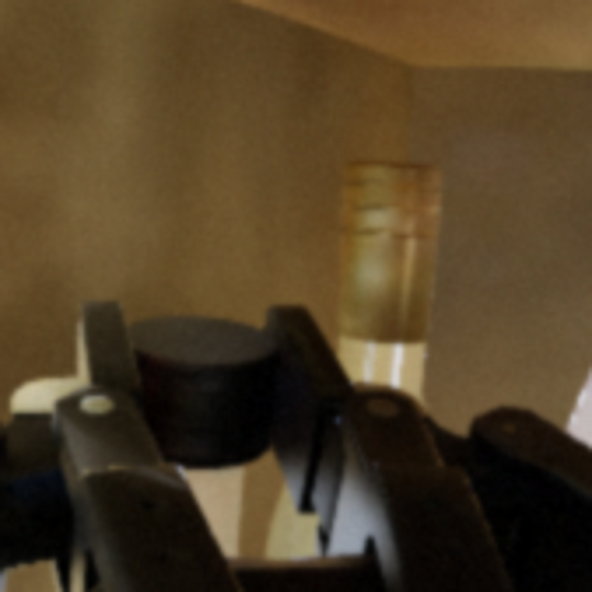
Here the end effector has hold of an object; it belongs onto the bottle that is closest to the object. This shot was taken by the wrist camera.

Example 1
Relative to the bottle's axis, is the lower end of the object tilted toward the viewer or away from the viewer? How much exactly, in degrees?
8° away
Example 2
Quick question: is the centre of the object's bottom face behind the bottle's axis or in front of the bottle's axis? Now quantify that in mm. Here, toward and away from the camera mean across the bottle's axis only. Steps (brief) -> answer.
Lower end at (190, 435), bottle at (177, 465)
Gap along the axis ≈ 6.7 mm
Pushed straight on, it lands at (188, 470)
Its miss has a component of 3.9 px toward the viewer
Scale that way ≈ 1.61 px/mm
Offset = 3.9 / 1.61 = 2.4 mm
Answer: 2.4 mm in front
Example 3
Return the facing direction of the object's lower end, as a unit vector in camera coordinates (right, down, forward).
[-0.02, 0.95, 0.32]
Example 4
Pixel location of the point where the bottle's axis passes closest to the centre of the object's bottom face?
(179, 431)
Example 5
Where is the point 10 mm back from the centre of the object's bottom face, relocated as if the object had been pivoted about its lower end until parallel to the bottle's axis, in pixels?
(193, 382)
